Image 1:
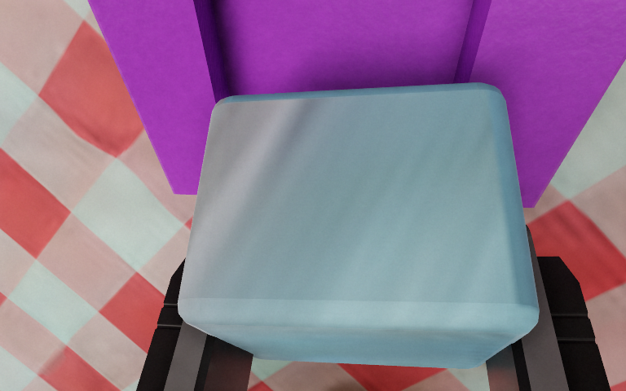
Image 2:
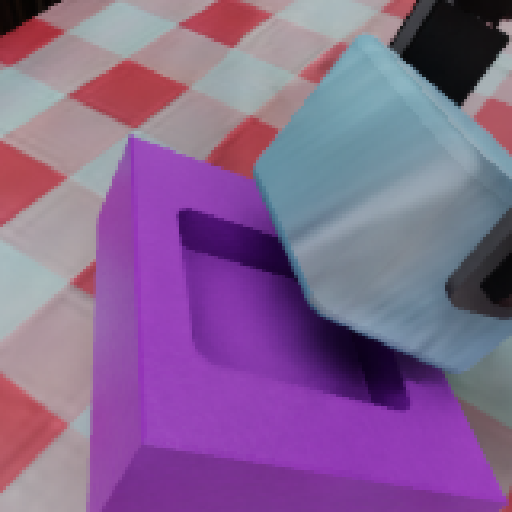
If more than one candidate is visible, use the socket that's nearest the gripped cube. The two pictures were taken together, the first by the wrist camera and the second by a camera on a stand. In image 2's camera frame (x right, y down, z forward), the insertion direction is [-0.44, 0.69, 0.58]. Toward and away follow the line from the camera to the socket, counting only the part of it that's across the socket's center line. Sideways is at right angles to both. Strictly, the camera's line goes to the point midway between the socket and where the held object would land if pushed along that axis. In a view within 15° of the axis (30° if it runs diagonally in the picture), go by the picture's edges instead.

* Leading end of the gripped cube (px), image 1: (358, 161)
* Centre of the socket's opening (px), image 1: (336, 87)
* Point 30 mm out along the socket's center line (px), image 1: (329, 202)
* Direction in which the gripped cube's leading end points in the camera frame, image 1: [0.05, -0.90, 0.43]
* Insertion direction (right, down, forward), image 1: [0.07, -0.80, 0.60]
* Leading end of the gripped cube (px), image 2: (354, 273)
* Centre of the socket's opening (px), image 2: (294, 303)
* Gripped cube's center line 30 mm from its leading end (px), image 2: (450, 178)
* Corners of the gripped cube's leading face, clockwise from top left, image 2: (243, 165), (382, 243), (466, 384), (309, 320)
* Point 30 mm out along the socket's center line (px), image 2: (365, 198)
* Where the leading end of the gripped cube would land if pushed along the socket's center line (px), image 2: (334, 301)
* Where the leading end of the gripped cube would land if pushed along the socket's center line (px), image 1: (358, 131)

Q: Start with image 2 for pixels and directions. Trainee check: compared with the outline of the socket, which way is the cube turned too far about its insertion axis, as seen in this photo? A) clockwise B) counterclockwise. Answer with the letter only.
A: B

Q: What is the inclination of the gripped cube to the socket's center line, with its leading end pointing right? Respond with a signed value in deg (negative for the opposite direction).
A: -9.0

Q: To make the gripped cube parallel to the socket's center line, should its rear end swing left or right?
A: Left

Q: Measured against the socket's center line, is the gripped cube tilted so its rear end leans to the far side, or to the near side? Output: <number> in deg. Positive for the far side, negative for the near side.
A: 6.9

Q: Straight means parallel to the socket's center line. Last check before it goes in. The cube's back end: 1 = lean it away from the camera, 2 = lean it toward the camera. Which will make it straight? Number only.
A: 2

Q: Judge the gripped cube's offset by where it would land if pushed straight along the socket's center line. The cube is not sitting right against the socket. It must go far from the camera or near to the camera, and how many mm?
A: Near to the camera, by 11.5 mm.

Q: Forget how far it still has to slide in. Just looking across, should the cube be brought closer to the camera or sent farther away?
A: closer

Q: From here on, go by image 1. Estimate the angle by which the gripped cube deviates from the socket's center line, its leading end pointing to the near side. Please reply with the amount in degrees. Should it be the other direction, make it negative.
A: 11.3

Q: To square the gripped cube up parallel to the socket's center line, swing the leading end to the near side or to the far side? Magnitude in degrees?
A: Far side, 11.3 deg
